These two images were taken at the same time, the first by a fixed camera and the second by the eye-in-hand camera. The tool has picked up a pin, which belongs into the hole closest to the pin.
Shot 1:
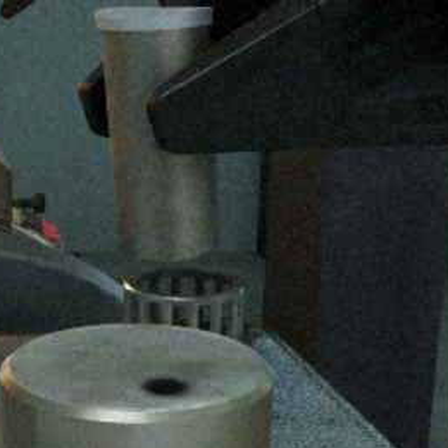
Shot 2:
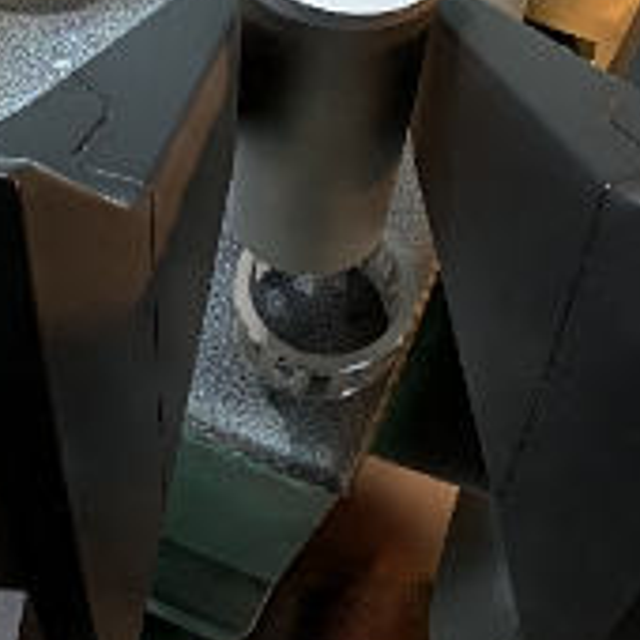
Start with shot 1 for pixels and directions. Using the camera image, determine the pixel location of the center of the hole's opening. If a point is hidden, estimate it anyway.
(184, 282)

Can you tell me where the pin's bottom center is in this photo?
(169, 247)

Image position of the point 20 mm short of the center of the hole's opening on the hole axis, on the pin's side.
(188, 185)

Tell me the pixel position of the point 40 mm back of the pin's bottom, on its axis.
(155, 41)

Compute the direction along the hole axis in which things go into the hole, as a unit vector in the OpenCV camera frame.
[-0.05, 0.98, 0.22]

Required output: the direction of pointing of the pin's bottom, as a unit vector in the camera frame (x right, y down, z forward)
[0.04, 0.95, 0.30]

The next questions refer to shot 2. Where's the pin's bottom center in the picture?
(308, 212)

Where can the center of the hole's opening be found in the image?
(326, 284)

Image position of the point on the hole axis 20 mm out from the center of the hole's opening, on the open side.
(345, 215)

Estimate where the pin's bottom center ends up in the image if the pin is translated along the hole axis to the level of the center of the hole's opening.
(302, 241)

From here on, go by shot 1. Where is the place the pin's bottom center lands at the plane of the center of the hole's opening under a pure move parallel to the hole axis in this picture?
(168, 289)

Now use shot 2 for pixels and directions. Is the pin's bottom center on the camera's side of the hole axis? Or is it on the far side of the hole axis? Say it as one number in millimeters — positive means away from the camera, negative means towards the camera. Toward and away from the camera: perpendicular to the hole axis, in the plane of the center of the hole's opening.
+5

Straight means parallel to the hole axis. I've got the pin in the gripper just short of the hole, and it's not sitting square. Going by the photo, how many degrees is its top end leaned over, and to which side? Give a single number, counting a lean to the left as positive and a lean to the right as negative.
2.3°

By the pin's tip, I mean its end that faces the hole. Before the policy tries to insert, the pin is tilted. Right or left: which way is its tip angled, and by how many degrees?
Right, 2.3 degrees

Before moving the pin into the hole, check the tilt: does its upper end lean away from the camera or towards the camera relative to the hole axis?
Away

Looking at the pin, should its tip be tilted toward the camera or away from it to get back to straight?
away
